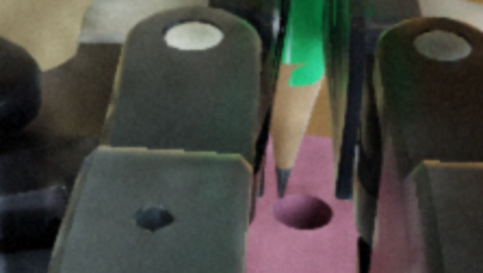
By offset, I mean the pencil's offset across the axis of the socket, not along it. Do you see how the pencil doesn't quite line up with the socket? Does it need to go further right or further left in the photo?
It needs to go further right.
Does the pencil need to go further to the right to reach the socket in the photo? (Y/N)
Y
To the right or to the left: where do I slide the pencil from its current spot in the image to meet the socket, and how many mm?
To the right, 3.1 mm
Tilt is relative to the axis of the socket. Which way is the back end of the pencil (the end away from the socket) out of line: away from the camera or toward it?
Toward it
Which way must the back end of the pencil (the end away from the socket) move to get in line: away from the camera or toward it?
Away from the camera
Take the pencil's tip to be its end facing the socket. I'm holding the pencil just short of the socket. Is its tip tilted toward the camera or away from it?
Away from the camera.
